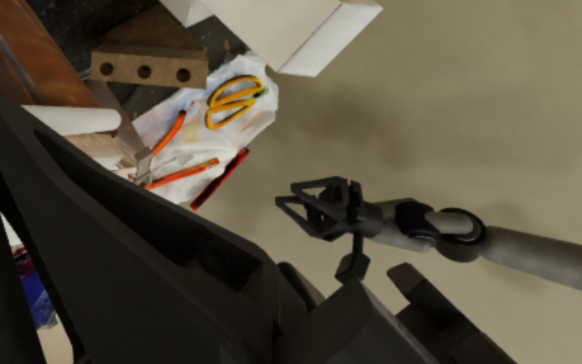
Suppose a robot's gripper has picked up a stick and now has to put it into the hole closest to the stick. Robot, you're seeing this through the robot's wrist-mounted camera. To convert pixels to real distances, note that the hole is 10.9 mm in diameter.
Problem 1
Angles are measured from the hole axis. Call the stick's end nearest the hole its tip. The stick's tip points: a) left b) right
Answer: b

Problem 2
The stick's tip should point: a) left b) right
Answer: a

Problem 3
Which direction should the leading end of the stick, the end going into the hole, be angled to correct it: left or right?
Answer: left

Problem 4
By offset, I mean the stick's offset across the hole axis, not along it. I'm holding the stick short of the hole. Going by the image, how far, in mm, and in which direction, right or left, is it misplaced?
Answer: 5.5 mm, left

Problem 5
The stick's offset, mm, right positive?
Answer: -5.5 mm

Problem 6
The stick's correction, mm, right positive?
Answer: 5.5 mm

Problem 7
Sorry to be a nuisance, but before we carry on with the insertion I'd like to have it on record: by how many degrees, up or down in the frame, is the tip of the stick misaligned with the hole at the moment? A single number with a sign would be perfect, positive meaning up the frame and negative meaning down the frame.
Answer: -14°

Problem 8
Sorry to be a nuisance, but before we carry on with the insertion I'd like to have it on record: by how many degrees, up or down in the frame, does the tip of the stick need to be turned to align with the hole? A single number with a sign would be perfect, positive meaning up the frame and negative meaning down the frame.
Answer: +14°
